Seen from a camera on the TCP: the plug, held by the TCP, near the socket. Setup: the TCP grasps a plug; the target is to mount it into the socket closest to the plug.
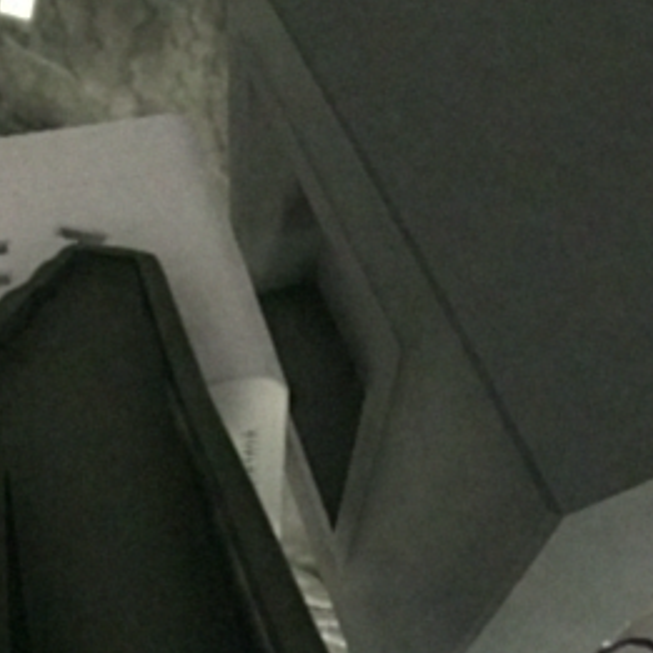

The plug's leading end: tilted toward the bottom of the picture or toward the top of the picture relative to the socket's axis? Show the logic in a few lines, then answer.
Leading end at [239, 349]
10 mm back along its center line: [179, 360]
If it were straight, that would be at [180, 362]
The difference has a component of 1.9 px toward the top of the picture
At about 6.03 px/mm, that's 1.9 / 6.03 = 0.3 mm
Its back end leans asin(0.3 / 10) = 2° that way, so its leading end points toward the bottom of the picture
Answer: down
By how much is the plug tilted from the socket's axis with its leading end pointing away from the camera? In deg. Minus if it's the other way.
-1
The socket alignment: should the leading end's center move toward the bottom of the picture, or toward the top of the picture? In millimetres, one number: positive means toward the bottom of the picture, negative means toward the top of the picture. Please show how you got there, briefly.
Leading end at [239, 349], socket at [294, 314]
Gap along the axis ≈ 11.8 mm
Pushed straight in, it lands at [307, 333]
Its miss has a component of 21.8 px toward the bottom of the picture
Scale that way ≈ 5.78 px/mm
Offset = 21.8 / 5.78 = 3.8 mm
Answer: -3.8
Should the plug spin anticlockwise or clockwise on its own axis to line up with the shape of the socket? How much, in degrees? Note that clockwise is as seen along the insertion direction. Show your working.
Across its leading end, its midline runs from [204, 235] to [284, 493]
Matched to the socket, that would run from [203, 226] to [284, 501]
So it's rolled about 5° anticlockwise
Answer: clockwise, 5°
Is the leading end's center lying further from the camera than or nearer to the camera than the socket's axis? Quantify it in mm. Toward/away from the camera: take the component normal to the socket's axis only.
nearer, 6.5 mm
